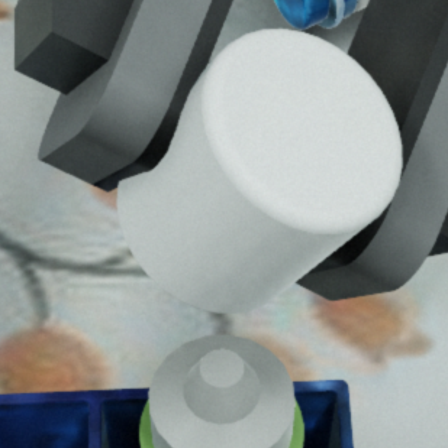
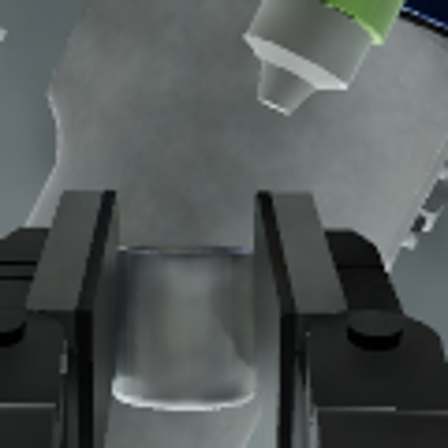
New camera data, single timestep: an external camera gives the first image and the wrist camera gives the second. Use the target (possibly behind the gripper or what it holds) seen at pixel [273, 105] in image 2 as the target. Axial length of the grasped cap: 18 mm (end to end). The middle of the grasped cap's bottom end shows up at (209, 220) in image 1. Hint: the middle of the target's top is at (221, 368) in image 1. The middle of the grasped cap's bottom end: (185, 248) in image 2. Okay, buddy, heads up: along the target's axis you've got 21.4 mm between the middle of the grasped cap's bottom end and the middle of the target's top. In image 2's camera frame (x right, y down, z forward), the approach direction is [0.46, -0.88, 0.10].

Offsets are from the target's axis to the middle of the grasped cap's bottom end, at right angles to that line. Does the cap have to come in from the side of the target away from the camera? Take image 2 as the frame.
No
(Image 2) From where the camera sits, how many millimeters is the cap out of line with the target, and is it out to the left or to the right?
2 mm, to the left
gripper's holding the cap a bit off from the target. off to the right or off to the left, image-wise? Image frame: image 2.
to the left
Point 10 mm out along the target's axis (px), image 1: (222, 317)
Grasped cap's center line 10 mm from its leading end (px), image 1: (262, 170)
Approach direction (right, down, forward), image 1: [-0.05, 0.48, 0.88]
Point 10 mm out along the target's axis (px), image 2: (238, 174)
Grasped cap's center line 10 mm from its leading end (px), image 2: (184, 329)
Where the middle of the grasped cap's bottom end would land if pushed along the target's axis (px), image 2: (262, 98)
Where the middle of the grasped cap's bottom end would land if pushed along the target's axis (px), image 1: (210, 340)
